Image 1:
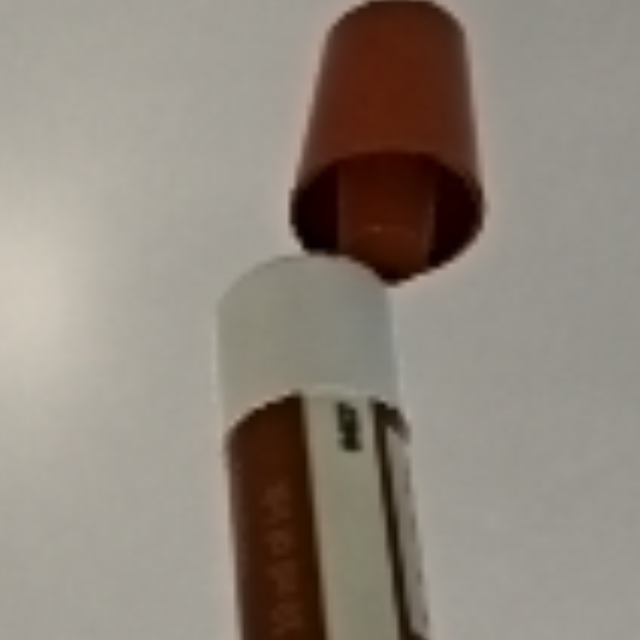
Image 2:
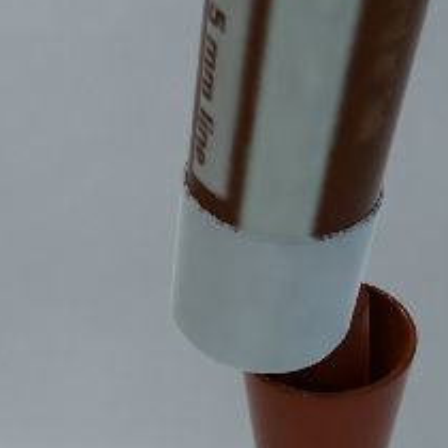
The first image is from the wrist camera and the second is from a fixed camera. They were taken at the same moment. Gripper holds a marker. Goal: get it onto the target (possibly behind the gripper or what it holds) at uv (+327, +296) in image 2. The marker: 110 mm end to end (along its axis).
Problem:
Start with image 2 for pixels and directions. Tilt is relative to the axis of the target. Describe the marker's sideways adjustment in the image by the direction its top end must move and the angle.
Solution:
Left, 8°

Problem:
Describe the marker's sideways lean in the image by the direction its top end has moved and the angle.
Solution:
Right, 8°

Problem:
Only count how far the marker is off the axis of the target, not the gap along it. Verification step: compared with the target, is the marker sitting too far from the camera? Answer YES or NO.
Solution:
NO

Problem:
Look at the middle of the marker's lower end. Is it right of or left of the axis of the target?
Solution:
Left

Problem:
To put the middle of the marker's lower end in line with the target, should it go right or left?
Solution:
Right

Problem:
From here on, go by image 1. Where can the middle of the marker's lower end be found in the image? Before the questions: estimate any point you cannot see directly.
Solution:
(300, 310)

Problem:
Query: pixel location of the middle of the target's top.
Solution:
(383, 258)

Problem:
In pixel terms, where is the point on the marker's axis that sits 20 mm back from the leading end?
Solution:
(317, 474)

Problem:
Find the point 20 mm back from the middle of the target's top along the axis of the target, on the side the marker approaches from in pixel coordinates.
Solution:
(374, 422)

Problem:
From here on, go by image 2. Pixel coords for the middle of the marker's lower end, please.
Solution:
(258, 314)

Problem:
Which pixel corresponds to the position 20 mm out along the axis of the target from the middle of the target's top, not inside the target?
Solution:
(333, 134)

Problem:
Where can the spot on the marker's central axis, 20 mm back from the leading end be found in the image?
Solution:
(287, 147)

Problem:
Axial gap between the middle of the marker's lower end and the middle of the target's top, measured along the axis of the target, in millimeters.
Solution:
2.8 mm

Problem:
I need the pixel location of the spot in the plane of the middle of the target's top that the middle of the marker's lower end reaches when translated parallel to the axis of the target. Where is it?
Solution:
(258, 334)

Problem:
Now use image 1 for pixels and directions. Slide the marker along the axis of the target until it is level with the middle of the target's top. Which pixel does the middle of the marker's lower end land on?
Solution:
(302, 288)

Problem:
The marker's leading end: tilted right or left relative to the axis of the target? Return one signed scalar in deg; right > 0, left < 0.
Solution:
-8

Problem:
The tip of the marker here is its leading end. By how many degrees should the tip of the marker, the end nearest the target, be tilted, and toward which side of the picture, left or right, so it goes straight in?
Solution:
8° to the right
